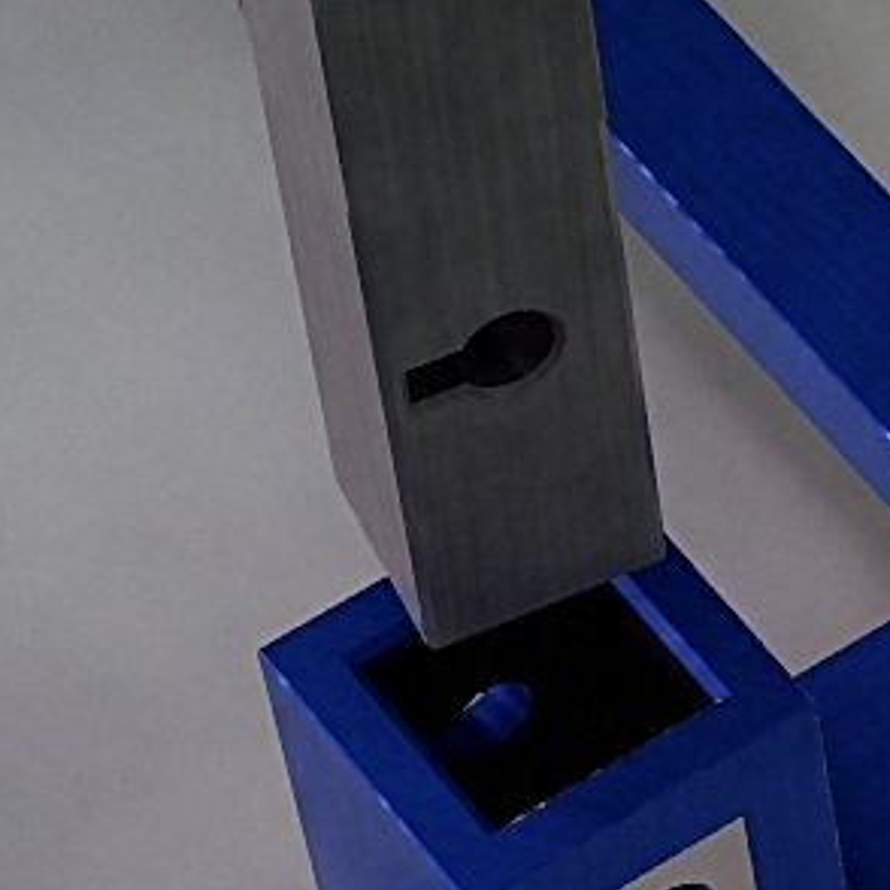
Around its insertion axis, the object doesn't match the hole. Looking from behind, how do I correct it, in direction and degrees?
Counter-clockwise by 9°
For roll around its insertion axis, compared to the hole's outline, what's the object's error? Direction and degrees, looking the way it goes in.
Clockwise 9°
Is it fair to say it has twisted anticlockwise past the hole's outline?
No
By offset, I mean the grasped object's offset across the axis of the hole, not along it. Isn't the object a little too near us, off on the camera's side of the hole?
No
